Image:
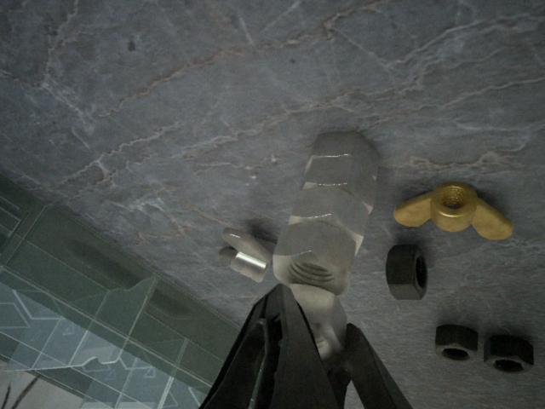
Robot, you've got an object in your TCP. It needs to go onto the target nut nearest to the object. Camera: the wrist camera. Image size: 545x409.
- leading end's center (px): [306, 305]
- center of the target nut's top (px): [310, 278]
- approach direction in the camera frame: [0.27, -0.77, 0.57]
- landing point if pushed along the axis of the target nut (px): [309, 295]
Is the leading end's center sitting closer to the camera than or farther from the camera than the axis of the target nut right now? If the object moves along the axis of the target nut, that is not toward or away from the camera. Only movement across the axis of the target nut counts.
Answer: farther
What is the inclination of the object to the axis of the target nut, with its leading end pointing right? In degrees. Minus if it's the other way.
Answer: -4
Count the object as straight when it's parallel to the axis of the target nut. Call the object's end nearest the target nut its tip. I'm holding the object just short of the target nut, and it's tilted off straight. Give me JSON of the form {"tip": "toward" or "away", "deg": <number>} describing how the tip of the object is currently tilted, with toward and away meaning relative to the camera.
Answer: {"tip": "away", "deg": 8}
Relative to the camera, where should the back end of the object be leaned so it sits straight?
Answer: Away from the camera
